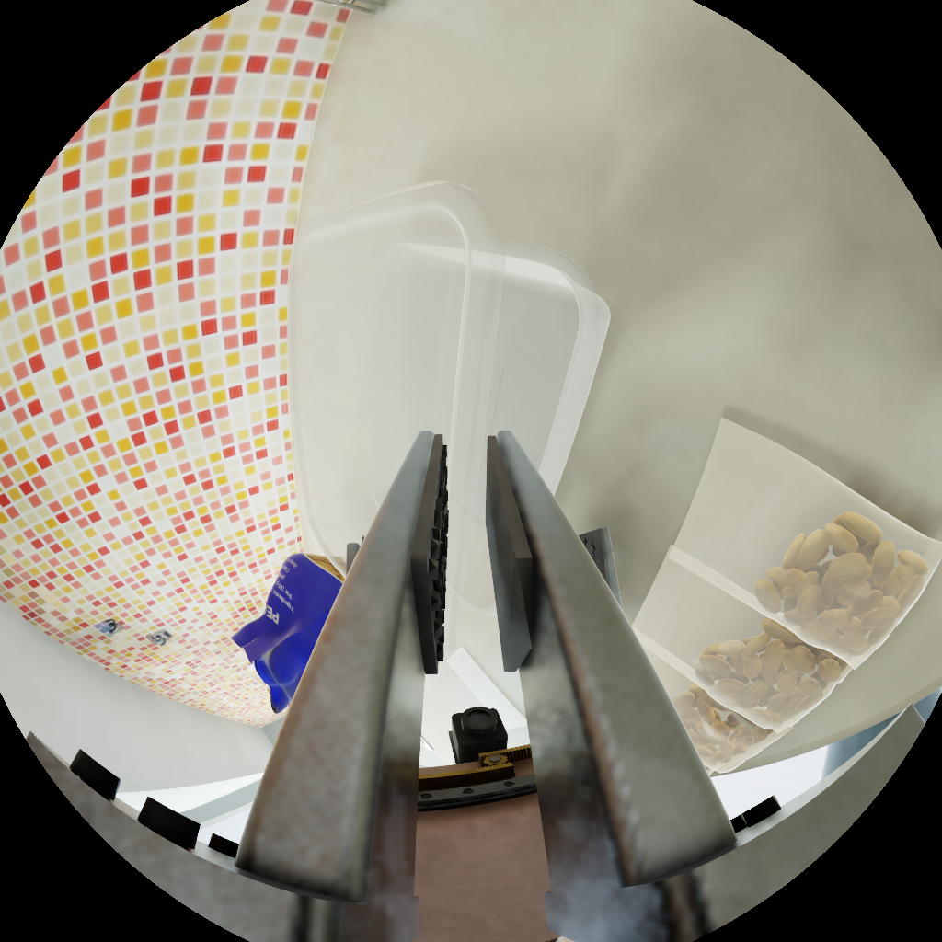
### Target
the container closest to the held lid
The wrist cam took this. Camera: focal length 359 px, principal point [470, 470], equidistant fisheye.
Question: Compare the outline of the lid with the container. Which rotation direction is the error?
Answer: Counterclockwise
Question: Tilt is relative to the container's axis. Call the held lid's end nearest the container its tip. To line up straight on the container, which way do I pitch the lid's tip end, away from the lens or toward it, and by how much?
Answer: Toward the lens, 4°
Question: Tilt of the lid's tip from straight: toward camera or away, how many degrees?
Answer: Away, 4°
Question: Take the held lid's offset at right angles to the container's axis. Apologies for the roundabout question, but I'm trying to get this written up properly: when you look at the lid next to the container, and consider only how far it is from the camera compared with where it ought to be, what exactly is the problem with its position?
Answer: It's too close to the camera
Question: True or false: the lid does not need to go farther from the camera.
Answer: False
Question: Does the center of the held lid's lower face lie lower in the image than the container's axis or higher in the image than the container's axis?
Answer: Higher
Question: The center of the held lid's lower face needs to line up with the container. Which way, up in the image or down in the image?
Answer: Down
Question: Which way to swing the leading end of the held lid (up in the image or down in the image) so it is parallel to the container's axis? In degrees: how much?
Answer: 1 deg up
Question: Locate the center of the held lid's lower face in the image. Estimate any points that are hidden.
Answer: [357, 442]
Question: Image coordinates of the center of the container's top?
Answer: [434, 438]
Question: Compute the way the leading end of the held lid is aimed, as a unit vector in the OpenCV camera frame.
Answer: [0.68, -0.29, 0.68]
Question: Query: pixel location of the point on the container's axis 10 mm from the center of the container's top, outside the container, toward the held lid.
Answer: [416, 444]
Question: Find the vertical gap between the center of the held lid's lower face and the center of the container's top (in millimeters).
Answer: 36.0
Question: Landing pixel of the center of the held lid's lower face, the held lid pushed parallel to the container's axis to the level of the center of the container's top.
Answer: [431, 419]
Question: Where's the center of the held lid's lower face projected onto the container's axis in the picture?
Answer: [362, 463]
